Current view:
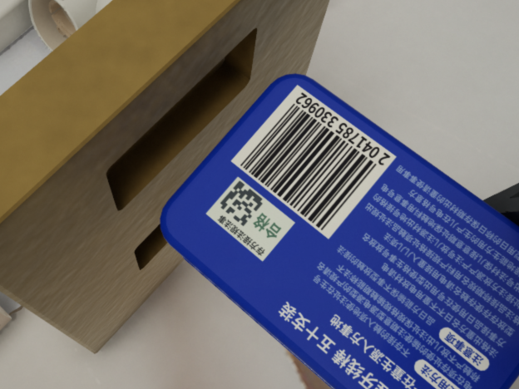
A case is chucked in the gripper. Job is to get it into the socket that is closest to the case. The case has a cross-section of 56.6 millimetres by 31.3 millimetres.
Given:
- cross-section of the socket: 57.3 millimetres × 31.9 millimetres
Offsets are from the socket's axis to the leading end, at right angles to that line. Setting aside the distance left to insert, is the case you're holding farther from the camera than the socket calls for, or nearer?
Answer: Farther
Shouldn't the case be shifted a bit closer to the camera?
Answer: Yes
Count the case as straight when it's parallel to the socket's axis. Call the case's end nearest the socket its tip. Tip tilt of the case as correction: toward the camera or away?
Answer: As correction, the tip should be tilted 4° toward the camera.
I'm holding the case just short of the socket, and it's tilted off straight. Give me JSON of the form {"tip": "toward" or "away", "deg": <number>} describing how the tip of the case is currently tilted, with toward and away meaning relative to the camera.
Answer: {"tip": "away", "deg": 4}
